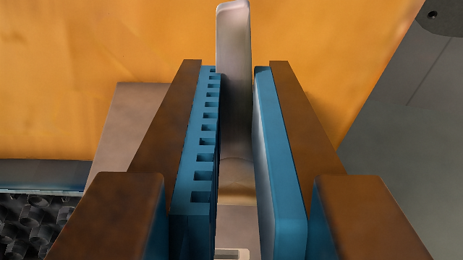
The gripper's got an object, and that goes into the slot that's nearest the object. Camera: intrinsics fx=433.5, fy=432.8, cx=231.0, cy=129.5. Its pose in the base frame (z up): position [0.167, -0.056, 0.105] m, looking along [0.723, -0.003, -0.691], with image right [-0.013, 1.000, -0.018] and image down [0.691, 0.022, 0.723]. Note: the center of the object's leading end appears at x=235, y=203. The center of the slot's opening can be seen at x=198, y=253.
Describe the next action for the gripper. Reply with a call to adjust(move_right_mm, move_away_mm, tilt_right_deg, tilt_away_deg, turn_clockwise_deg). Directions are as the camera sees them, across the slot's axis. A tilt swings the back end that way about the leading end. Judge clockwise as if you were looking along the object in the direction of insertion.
adjust(-10.3, -4.3, 1, 2, 0)
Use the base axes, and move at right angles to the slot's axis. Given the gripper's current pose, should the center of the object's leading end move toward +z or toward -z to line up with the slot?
+z
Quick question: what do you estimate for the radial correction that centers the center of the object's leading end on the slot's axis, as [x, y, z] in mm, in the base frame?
[0.0, -10.0, 4.9]
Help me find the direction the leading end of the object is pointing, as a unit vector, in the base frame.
[1.00, 0.01, -0.04]
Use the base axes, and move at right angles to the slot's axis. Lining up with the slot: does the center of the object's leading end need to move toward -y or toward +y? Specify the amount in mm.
10.0 mm -y
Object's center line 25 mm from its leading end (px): x=236, y=142
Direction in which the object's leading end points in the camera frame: [0.00, 0.66, 0.75]
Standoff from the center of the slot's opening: 18.6 mm
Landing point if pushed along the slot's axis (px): x=234, y=239
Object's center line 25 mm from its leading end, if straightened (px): x=237, y=138
